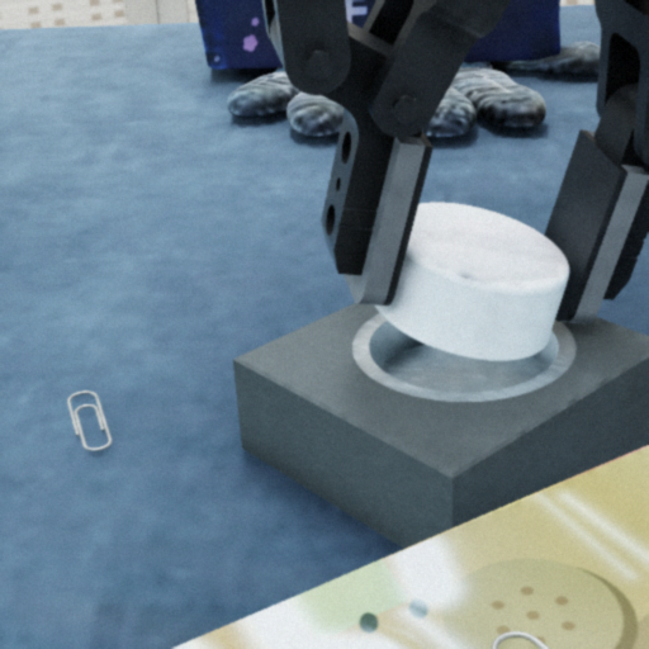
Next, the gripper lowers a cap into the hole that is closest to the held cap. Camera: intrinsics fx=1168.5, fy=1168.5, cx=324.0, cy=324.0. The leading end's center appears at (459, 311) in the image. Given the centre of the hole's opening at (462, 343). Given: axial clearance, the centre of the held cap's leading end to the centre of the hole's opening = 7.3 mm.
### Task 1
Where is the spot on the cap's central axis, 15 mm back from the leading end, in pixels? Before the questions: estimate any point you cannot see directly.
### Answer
(478, 250)
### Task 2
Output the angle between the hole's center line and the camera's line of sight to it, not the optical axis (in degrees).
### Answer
61.3 degrees
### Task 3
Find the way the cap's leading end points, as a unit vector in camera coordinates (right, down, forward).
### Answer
[-0.21, 0.85, 0.48]
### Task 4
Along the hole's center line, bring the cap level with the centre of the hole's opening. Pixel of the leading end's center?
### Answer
(459, 340)
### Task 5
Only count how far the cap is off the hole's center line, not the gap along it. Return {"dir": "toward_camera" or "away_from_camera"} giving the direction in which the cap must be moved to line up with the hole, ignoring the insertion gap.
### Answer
{"dir": "toward_camera"}
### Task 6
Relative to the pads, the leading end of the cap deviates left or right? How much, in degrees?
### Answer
Left, 0.6 degrees
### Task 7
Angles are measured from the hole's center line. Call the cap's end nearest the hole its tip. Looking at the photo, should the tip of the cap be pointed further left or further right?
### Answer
It should be pointed further right.
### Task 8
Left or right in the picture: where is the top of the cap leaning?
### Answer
Right
